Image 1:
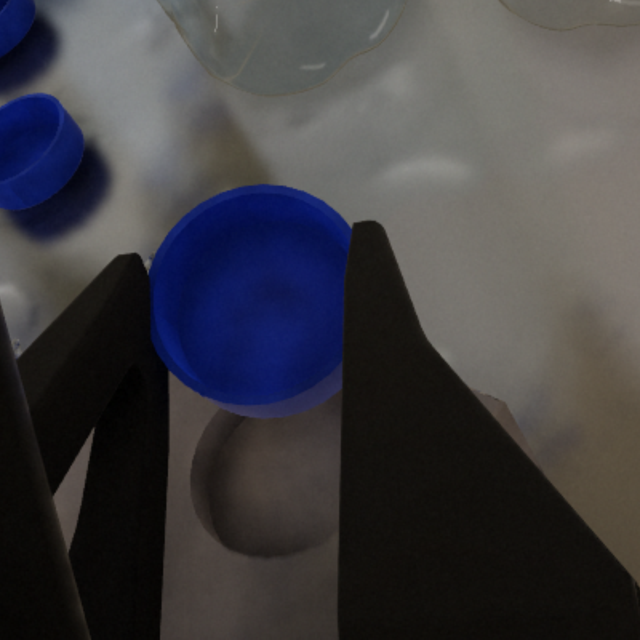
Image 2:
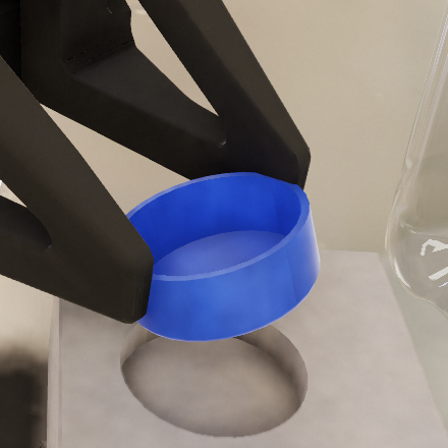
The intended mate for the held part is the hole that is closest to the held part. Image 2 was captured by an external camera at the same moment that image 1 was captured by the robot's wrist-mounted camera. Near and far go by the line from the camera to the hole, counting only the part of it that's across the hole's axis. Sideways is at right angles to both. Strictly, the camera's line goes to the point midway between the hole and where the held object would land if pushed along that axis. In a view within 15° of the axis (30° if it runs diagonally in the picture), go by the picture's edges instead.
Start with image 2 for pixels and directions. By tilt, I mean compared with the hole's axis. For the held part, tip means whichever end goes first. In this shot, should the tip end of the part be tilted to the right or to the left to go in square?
It should be tilted to the left.

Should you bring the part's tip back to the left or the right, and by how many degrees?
The left, 22°

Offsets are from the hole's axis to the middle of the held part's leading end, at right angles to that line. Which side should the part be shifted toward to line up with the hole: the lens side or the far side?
the far side

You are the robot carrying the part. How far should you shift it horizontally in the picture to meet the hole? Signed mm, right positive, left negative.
+0.9 mm

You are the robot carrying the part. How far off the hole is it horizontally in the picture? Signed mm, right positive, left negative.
-0.9 mm

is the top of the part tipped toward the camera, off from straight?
no

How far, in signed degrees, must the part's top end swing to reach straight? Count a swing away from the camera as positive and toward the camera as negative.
-3°

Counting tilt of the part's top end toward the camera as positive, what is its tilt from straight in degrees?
-3°
